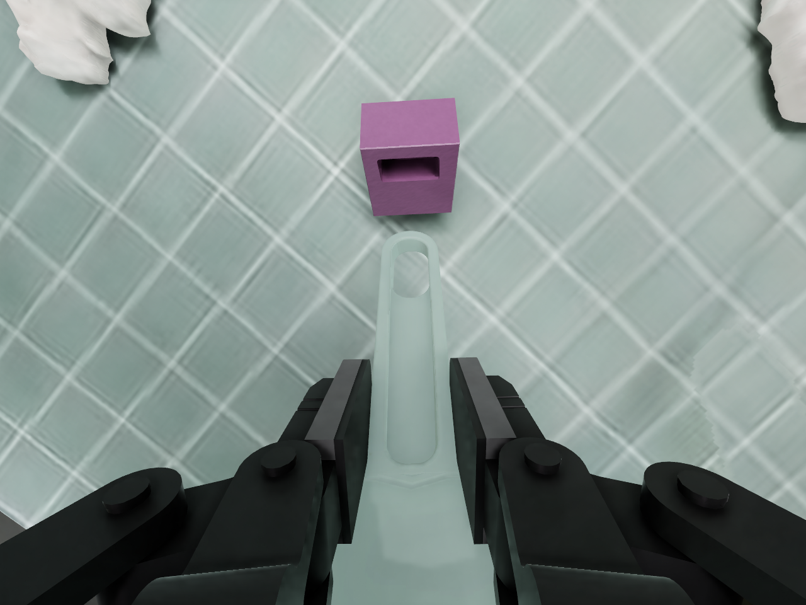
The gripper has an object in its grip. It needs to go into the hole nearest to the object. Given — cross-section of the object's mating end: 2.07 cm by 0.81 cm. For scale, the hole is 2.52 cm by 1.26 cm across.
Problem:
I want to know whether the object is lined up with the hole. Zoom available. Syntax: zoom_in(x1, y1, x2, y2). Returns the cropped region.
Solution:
zoom_in(190, 50, 580, 440)
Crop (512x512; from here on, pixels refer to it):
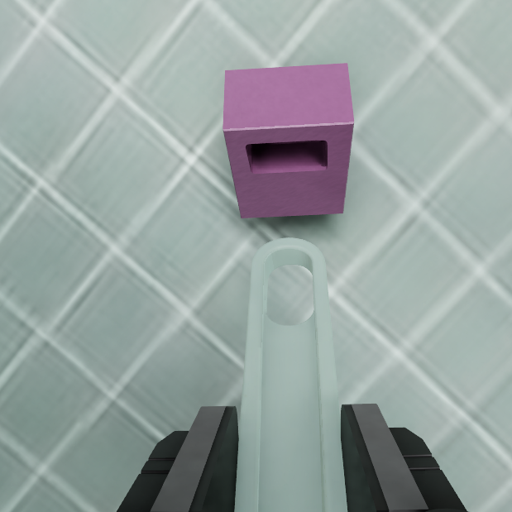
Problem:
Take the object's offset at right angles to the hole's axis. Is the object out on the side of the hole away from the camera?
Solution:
Yes
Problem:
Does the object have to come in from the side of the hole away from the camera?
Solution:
Yes
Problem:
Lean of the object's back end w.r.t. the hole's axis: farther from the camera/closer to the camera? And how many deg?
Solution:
closer, 10°
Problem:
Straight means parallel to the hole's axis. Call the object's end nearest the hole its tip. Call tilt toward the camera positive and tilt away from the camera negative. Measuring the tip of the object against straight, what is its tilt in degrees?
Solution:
-10°
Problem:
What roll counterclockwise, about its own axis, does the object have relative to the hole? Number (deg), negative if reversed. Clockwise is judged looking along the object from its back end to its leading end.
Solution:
-1
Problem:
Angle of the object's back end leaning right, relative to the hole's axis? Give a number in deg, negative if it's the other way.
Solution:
-1
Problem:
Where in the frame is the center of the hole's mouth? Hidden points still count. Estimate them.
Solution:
[287, 157]
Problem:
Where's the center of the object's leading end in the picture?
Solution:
[290, 245]
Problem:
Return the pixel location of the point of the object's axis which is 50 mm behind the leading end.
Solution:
[290, 404]
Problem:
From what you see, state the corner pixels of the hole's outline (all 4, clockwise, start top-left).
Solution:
[245, 144], [328, 139], [327, 170], [249, 174]
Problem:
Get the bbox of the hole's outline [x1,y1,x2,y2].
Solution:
[245, 139, 328, 174]
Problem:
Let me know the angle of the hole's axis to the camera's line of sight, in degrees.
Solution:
46°
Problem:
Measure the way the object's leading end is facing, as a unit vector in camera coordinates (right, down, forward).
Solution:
[0.01, -0.83, 0.56]
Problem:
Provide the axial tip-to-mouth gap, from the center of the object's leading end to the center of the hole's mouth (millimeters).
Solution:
30.6 mm
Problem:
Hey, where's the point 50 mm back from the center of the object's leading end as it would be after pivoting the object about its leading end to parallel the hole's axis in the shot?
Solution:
[295, 416]
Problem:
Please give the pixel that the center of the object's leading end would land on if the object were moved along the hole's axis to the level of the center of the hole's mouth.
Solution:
[287, 163]
